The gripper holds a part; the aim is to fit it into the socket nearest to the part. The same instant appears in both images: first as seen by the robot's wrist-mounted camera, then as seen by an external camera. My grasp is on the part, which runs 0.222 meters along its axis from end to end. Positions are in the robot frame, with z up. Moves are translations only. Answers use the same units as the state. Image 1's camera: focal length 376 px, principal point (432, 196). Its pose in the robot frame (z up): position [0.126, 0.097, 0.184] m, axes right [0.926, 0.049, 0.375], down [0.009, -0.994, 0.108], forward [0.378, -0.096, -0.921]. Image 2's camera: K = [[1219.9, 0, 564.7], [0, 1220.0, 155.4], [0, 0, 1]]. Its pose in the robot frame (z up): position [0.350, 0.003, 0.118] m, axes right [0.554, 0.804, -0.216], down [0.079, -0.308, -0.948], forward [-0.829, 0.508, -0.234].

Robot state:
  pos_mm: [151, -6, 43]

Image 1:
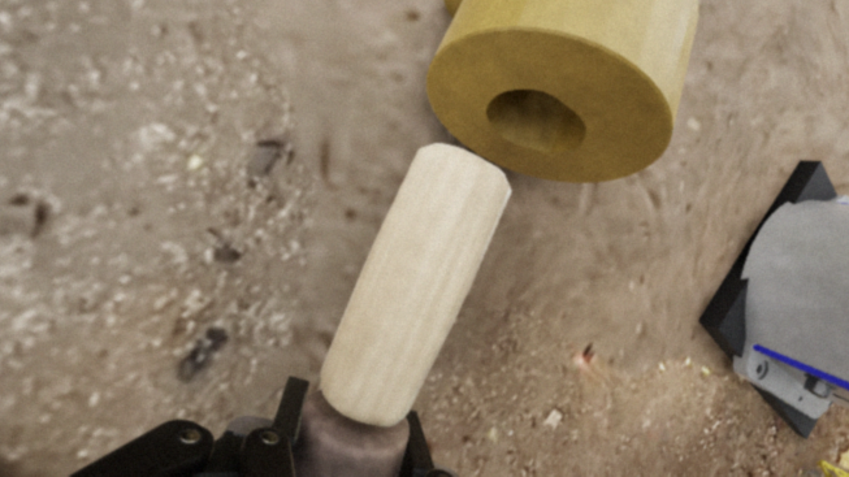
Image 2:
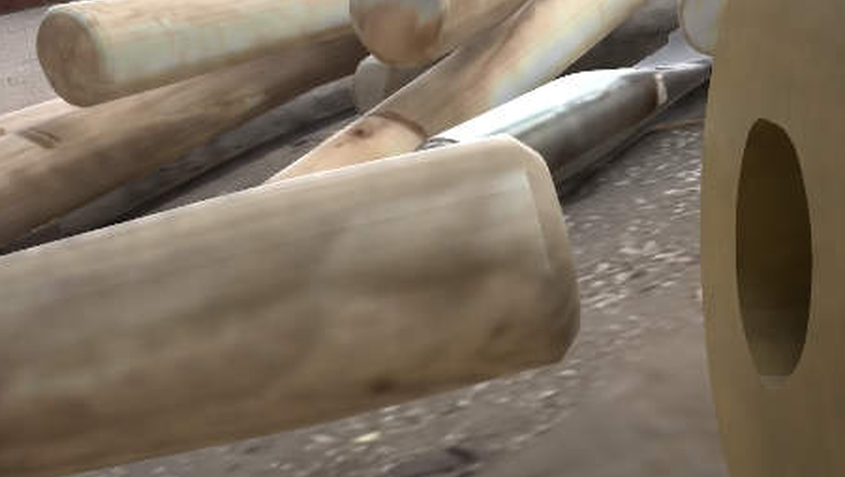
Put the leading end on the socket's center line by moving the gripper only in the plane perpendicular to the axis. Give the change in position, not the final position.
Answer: [18, -9, 3]
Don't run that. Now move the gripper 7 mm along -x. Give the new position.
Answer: [144, -6, 43]
